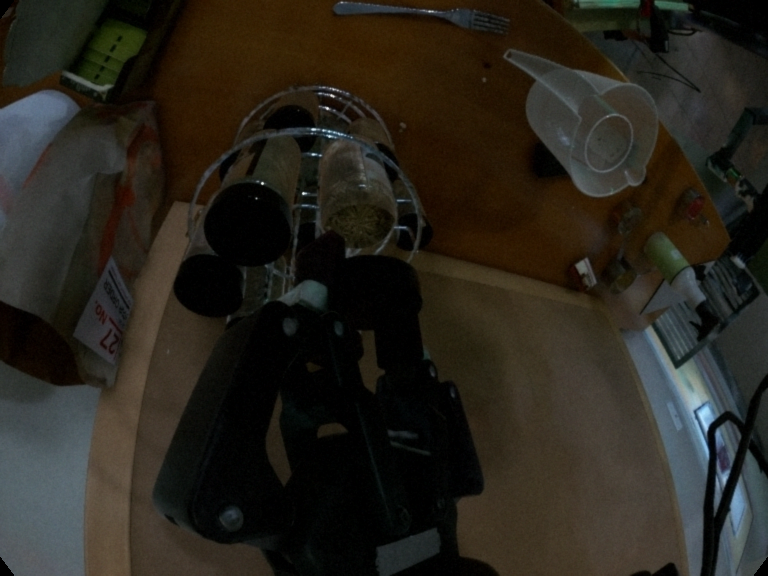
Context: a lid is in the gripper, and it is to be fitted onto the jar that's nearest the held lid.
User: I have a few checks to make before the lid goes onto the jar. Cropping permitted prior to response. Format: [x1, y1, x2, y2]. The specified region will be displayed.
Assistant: [290, 160, 480, 350]
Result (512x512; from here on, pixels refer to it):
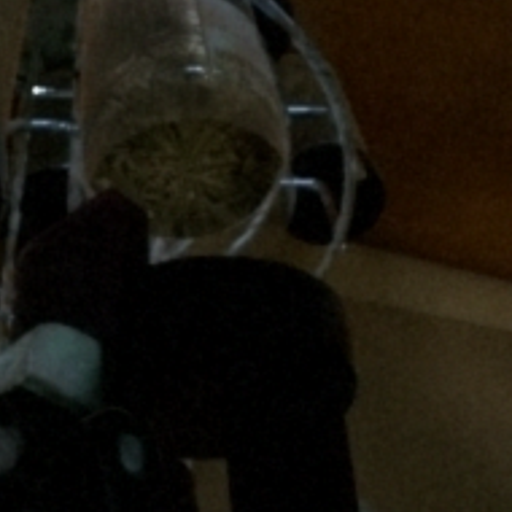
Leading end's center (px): (210, 336)
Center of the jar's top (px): (185, 169)
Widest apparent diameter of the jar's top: 188 px
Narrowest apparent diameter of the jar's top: 149 px
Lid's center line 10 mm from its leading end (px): (212, 392)
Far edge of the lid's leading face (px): (220, 398)
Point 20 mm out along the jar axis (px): (194, 235)
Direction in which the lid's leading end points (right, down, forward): [-0.07, -0.87, 0.49]
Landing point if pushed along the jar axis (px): (186, 168)
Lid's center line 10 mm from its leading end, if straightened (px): (216, 385)
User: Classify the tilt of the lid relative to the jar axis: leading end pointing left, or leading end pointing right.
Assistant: Right
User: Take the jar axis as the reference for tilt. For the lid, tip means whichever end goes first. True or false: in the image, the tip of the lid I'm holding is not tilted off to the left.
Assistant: True
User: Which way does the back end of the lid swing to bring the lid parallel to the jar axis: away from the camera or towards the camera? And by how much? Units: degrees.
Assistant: 11° towards
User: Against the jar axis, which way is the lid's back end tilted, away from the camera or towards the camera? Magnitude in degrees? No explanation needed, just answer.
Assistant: 11° away
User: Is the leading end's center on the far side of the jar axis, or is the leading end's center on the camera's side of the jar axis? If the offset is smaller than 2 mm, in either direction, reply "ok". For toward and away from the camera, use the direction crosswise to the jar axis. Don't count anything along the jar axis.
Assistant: ok
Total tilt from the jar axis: 12°
